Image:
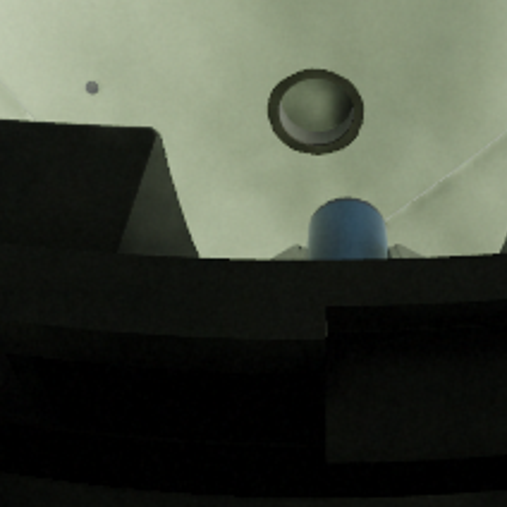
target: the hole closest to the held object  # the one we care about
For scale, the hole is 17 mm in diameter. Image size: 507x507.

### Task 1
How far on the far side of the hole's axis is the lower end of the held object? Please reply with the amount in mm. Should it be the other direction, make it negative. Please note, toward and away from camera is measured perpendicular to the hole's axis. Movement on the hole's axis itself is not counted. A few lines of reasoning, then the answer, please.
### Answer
Leading end at [347, 230], hole at [316, 112]
Gap along the axis ≈ 24.3 mm
Pushed straight in, it lands at [346, 176]
Its miss has a component of 63.1 px to the far side
Scale that way ≈ 3.8 px/mm
Offset = 63.1 / 3.8 = 16.6 mm
So: 16.6

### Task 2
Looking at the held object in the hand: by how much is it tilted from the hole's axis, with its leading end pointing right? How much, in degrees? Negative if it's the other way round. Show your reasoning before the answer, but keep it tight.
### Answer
Leading end at [347, 230]
10 mm back along its center line: [347, 252]
If it were straight, that would be at [347, 256]
The difference has a component of 0.1 px left
At about 5.04 px/mm, that's 0.1 / 5.04 = 0.0 mm
Its back end leans asin(0.0 / 10) = 0° that way
So: 0

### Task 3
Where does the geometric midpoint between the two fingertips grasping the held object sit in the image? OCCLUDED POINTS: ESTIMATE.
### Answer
[343, 263]

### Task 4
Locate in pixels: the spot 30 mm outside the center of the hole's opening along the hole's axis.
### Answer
[312, 174]

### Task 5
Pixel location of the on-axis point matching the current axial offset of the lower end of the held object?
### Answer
[313, 161]
